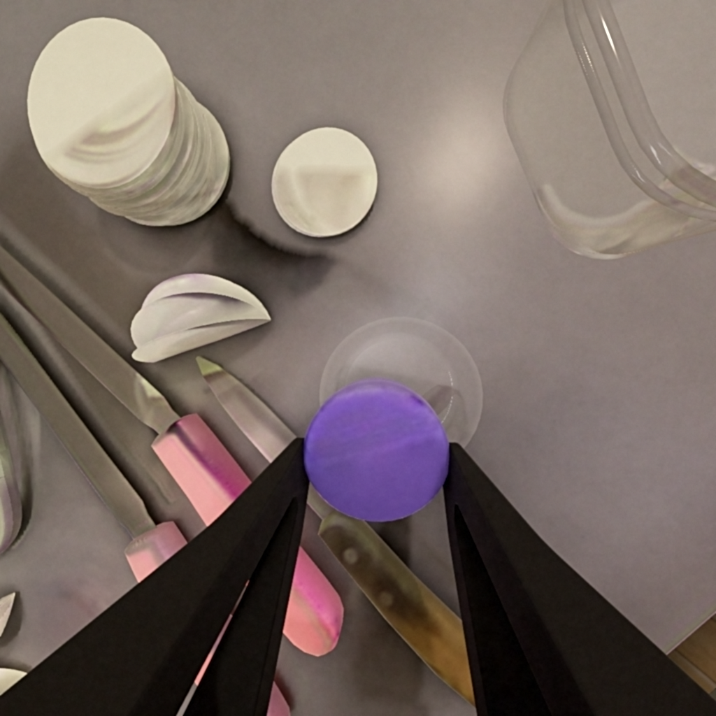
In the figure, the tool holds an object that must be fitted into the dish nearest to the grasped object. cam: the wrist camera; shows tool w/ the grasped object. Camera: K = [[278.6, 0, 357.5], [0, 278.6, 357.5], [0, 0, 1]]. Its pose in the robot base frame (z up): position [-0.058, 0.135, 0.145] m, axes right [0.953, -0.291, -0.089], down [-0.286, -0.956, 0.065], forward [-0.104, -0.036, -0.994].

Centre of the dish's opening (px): [399, 398]
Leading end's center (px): [376, 431]
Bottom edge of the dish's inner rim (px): [398, 472]
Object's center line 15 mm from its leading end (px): [375, 452]
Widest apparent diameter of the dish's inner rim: 154 px
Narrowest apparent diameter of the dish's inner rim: 149 px
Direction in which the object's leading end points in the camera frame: [0.08, -0.15, 0.99]
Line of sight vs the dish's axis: 12 degrees

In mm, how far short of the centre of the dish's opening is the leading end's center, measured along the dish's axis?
Hard to tell when looking along the axis: about 8 to 19 mm. A look from the side would settle it.
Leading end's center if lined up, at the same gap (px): [400, 405]
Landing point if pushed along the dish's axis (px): [376, 421]

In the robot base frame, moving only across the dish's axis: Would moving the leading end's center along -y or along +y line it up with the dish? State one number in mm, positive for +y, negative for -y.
6

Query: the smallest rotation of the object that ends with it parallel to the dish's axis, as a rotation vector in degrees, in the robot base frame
[-5, 1, 0]

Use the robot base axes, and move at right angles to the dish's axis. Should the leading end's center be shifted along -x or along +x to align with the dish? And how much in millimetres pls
+x, 11 mm

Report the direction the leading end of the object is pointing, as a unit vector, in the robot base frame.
[0.02, 0.08, -1.00]

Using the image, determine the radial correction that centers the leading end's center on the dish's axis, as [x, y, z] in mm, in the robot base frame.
[10.5, 6.3, 0.0]

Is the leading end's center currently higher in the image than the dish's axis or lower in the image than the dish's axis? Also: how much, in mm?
Lower, 9 mm

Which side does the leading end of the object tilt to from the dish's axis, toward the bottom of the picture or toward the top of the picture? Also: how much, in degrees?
Up, 5 degrees

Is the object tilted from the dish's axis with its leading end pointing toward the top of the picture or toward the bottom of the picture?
Up

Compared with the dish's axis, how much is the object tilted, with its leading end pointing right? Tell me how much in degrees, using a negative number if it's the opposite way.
0

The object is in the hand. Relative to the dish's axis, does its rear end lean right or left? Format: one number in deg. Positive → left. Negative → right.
0

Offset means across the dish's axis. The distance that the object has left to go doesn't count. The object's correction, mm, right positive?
8 mm
